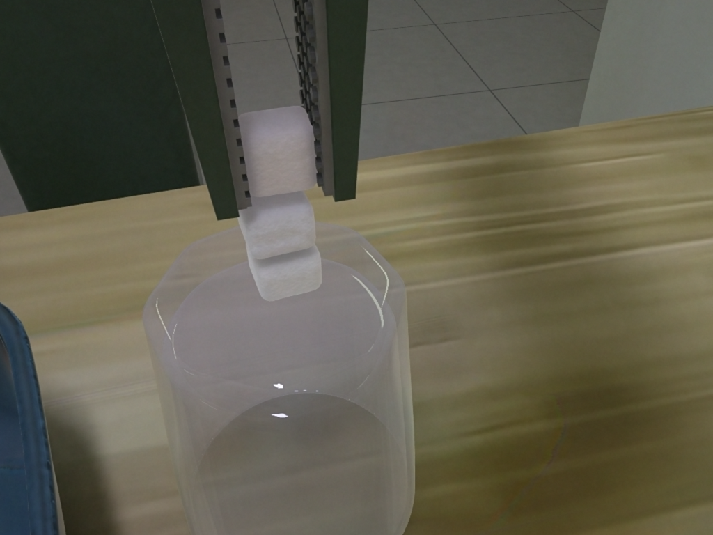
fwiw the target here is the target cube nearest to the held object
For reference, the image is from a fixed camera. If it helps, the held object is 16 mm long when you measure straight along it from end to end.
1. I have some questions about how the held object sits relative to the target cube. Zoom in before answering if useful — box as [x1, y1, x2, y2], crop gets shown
[180, 50, 360, 230]
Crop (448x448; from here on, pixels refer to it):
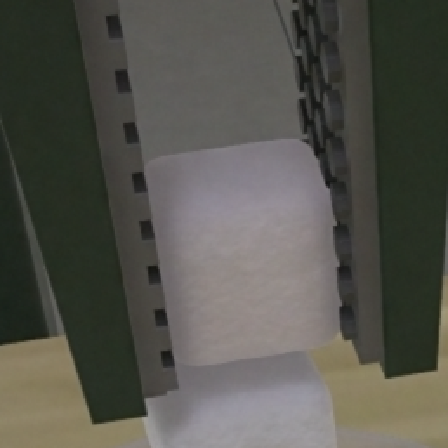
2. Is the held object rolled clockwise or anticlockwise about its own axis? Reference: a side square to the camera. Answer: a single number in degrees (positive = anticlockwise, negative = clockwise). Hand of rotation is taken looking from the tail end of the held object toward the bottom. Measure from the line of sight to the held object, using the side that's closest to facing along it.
+5.6
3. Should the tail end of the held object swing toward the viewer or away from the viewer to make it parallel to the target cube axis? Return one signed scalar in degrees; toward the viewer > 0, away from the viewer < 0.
-0.7
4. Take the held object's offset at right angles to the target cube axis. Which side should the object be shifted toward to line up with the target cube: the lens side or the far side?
the lens side
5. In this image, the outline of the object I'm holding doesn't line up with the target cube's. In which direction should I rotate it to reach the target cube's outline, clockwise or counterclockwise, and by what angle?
Counterclockwise, 5.1°.
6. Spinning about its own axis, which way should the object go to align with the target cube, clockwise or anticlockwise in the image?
It should go anticlockwise.
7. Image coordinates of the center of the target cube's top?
[229, 361]
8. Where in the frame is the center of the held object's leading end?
[250, 329]
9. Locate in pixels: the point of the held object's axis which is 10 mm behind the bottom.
[239, 235]
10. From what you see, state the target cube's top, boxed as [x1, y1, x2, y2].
[133, 303, 329, 424]
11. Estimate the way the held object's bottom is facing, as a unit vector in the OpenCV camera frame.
[0.01, 0.74, 0.67]
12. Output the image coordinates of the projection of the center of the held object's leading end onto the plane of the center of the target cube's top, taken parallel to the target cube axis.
[252, 353]
